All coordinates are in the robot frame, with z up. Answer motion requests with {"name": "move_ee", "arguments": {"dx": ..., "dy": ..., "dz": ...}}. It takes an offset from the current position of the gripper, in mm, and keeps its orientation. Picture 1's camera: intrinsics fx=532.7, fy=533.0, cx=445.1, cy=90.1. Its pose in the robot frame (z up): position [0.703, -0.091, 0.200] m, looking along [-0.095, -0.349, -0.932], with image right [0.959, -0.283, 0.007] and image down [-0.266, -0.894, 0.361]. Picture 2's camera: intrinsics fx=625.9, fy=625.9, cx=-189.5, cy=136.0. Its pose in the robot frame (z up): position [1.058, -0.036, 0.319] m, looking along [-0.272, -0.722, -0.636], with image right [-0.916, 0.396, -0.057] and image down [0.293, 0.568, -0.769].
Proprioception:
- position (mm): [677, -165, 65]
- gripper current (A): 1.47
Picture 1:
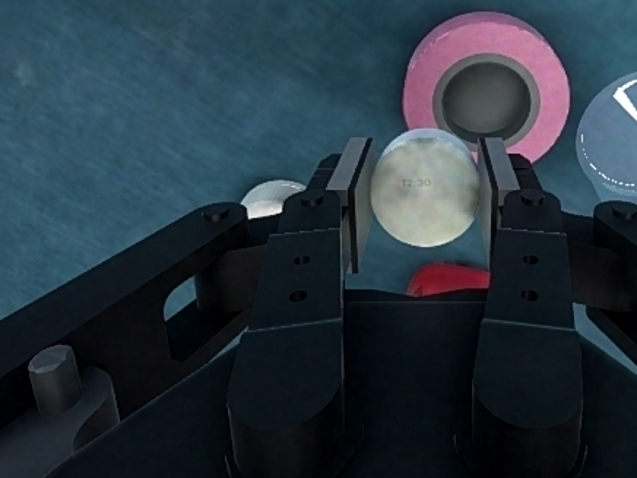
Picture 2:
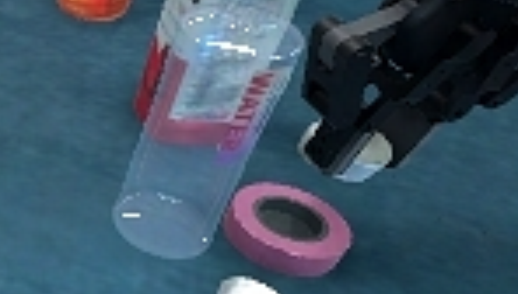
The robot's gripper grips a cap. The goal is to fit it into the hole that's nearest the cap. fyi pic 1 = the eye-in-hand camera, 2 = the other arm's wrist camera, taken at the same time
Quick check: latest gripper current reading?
1.47 A

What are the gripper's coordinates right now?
[677, -165, 65]

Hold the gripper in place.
{"name": "move_ee", "arguments": {"dx": 0, "dy": 0, "dz": 0}}
